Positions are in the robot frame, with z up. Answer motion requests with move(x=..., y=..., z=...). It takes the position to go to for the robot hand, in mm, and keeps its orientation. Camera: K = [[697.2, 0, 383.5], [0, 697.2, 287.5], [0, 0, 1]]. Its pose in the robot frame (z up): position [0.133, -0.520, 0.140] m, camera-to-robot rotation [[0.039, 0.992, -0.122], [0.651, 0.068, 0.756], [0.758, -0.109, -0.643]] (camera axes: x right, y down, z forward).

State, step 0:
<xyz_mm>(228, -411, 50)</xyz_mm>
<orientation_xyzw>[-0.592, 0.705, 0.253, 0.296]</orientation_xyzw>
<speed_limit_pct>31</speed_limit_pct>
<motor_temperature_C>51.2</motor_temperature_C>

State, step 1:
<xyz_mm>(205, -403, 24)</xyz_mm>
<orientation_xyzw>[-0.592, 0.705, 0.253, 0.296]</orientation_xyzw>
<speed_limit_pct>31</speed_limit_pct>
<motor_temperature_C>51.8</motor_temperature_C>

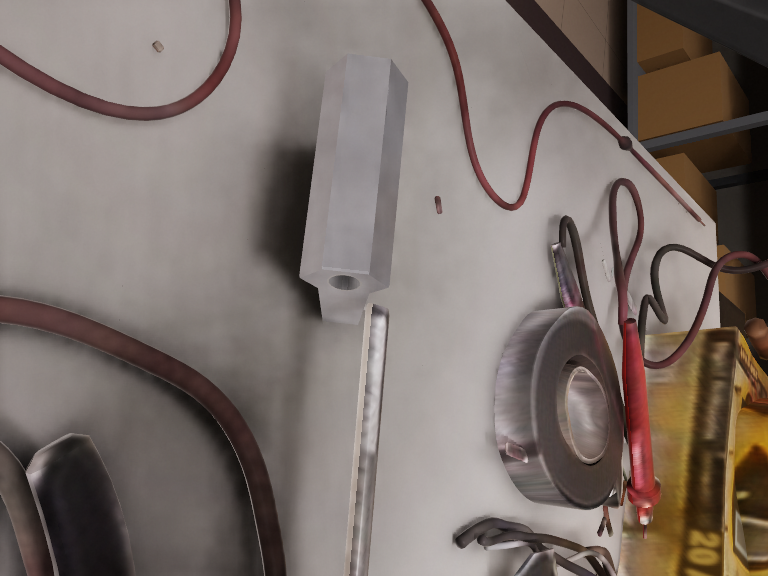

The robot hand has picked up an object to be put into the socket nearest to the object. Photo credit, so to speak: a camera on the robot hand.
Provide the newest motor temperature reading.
51.8 C
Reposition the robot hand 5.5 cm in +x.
move(x=260, y=-403, z=24)
